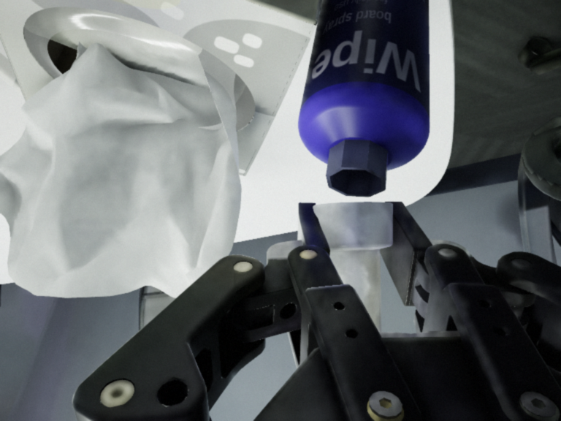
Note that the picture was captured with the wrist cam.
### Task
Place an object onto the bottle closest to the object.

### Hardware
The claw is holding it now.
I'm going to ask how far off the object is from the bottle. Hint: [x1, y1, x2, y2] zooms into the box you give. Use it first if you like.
[270, 140, 440, 310]
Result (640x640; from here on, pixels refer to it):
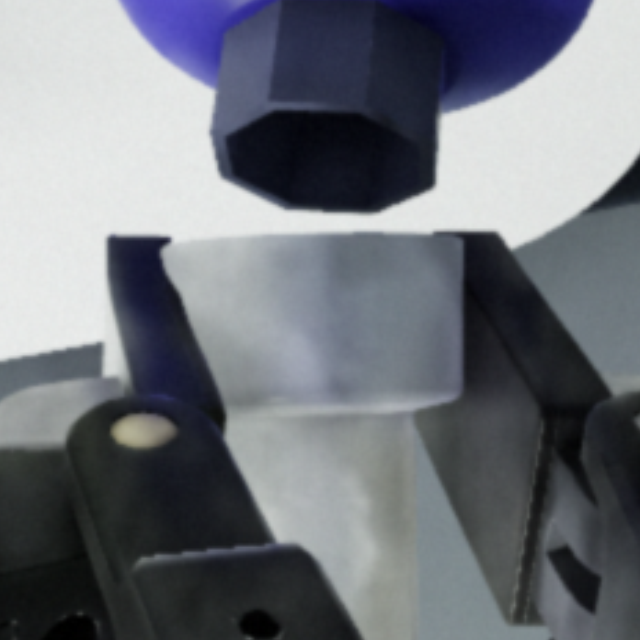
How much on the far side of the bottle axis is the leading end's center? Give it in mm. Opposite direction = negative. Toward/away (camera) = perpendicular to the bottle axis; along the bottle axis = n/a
-0.5
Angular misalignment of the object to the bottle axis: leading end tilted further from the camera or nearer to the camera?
nearer
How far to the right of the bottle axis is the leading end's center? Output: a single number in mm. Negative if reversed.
-0.3
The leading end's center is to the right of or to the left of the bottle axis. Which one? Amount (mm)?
left, 0.3 mm
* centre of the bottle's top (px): (323, 160)
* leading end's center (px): (310, 242)
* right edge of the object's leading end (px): (463, 238)
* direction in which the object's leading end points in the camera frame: [-0.02, -1.00, 0.05]
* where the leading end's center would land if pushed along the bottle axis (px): (320, 158)
